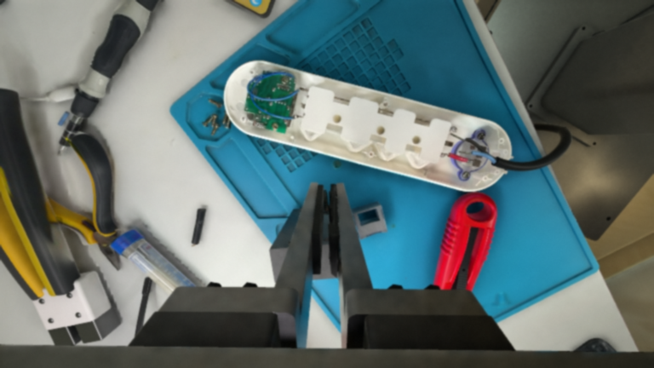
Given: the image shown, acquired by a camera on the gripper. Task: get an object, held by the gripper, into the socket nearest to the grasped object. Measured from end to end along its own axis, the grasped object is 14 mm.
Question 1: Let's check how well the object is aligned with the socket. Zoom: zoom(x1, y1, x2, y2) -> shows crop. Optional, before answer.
zoom(290, 170, 390, 270)
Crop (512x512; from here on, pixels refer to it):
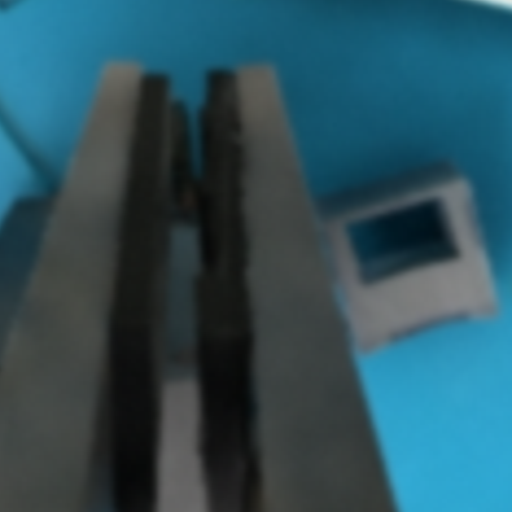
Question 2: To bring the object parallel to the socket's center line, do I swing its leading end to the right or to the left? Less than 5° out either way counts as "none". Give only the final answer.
none
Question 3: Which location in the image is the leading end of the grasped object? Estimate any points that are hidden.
(189, 225)
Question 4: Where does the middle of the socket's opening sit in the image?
(200, 354)
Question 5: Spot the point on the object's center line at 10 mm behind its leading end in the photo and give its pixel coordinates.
(179, 137)
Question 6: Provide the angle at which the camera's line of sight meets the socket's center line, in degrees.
66
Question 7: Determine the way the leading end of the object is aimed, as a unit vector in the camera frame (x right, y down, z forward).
[0.11, 0.98, 0.19]
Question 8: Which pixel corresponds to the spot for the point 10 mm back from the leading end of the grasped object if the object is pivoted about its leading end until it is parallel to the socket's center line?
(179, 137)
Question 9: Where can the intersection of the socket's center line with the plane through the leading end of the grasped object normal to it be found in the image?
(185, 220)
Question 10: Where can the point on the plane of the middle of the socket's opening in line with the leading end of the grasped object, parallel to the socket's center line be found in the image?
(205, 361)
